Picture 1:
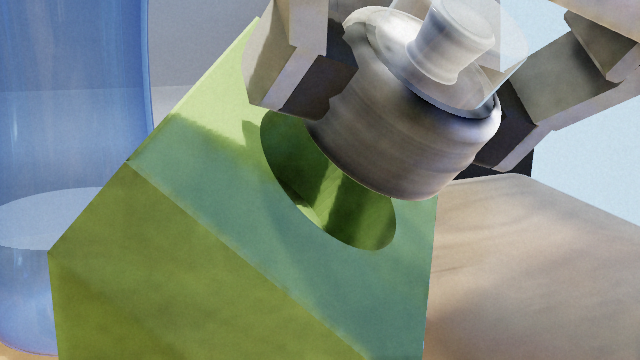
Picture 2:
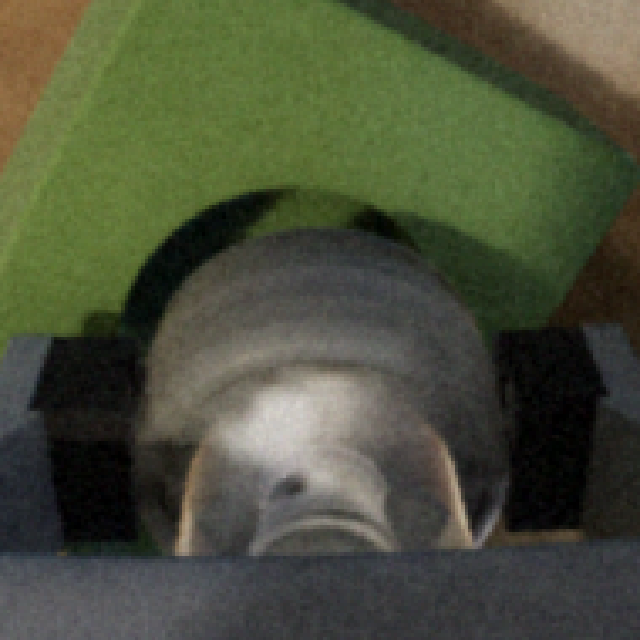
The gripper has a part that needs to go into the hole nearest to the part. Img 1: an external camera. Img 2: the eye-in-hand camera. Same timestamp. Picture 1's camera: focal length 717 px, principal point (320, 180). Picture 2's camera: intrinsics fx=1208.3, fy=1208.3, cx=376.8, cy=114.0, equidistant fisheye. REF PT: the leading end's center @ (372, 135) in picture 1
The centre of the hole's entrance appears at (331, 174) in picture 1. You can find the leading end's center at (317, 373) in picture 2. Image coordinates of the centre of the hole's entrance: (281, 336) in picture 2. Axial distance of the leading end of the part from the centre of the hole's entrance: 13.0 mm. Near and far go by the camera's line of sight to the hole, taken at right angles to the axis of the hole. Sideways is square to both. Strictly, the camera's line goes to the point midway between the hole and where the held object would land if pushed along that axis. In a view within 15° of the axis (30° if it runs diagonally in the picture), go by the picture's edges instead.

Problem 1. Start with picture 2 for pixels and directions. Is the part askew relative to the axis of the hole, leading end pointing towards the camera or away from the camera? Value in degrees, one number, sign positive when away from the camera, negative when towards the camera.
4

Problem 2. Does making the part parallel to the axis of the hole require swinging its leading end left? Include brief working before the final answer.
Leading end at (317, 373)
30 mm back along its center line: (323, 536)
If it were straight, that would be at (382, 532)
The difference has a component of 56.6 px left
At about 10.19 px/mm, that's 56.6 / 10.19 = 5.6 mm
Its tail end leans asin(5.6 / 30) = 11° that way, so its leading end points right
Answer: yes

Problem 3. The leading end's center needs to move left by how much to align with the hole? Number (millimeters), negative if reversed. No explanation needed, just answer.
2.4

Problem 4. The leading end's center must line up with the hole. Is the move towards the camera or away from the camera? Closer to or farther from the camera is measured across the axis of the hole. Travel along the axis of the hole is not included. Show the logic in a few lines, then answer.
Picture 2: leading end at (317, 373), hole at (281, 336)
Picture 1: leading end at (372, 135), hole at (331, 174)
Let g be the gap along the axis, d the offset away from picture 2's camera, and s the offset to the right in picture 2
s ≈ 2.4 mm
In picture 2 it looks 5.6 mm out along the axis: 0.54 g + 0.84 d - 0.01 s = 5.6
In picture 1 it looks 12.9 mm out along the axis: 0.89 g - 0.22 d + 0.41 s = 12.9
Solving: g = 13.0 mm, d = -1.6 mm
Answer: away
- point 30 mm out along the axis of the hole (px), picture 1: (423, 91)
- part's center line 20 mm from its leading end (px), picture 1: (422, 71)
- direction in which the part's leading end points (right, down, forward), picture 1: [-0.49, 0.64, 0.59]
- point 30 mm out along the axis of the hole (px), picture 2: (334, 475)
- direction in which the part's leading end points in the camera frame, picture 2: [-0.06, -0.35, 0.93]
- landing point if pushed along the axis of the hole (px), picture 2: (295, 318)
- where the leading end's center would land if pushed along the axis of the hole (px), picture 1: (334, 170)
